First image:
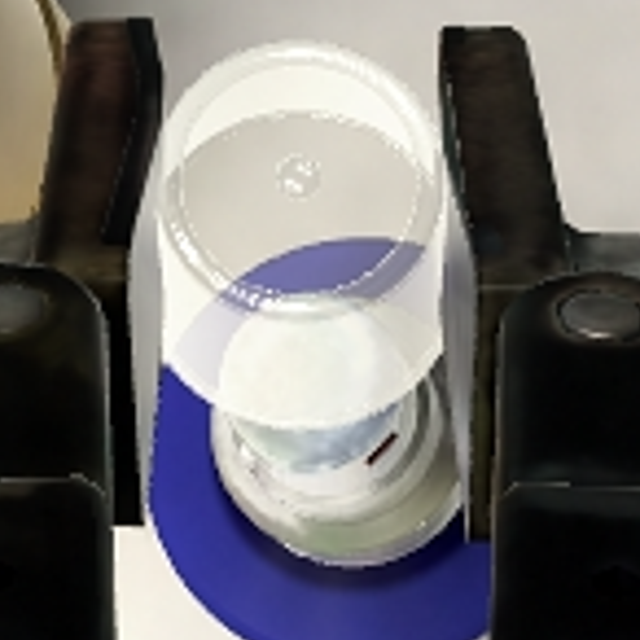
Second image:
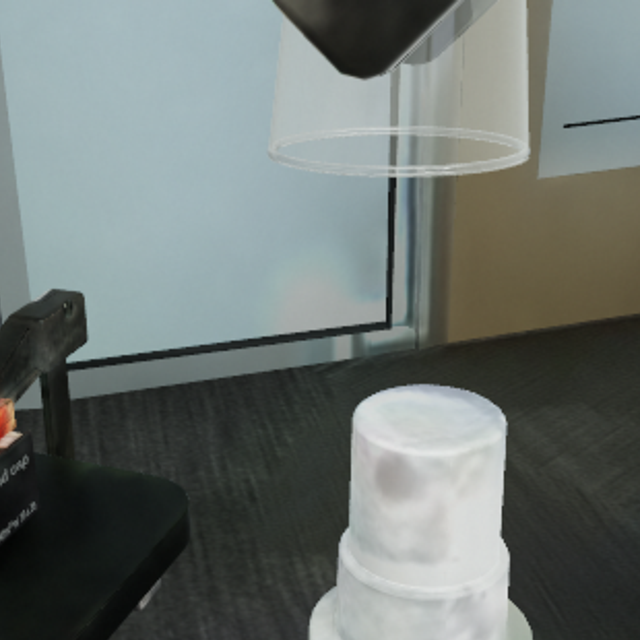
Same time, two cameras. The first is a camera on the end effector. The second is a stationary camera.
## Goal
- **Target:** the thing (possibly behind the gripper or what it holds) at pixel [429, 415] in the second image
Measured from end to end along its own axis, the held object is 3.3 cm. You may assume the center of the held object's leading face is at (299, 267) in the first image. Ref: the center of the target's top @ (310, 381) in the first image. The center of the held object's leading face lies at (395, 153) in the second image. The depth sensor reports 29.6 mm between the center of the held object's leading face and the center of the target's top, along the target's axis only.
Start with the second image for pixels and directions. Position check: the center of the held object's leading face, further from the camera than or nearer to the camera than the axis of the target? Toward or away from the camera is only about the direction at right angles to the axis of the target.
Further
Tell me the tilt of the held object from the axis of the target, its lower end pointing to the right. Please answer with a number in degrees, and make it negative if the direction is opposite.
-1.0
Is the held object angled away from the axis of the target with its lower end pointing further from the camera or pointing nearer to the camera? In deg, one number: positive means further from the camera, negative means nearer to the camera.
-5.9
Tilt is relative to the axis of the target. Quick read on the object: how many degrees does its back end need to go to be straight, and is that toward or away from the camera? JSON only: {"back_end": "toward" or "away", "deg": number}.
{"back_end": "toward", "deg": 5.9}
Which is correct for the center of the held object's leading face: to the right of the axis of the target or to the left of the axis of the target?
Left
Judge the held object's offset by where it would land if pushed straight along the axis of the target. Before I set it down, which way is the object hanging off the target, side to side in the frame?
Left
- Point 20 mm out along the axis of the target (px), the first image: (286, 346)
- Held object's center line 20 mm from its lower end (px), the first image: (299, 215)
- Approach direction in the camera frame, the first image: [0.18, 0.29, 0.94]
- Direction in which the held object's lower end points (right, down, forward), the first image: [0.08, 0.29, 0.96]
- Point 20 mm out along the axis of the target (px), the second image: (437, 249)
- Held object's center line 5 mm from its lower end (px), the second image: (398, 105)
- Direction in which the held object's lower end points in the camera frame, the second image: [0.03, 0.92, 0.38]
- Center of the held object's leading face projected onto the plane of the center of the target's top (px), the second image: (388, 403)
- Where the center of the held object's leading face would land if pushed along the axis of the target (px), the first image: (333, 327)
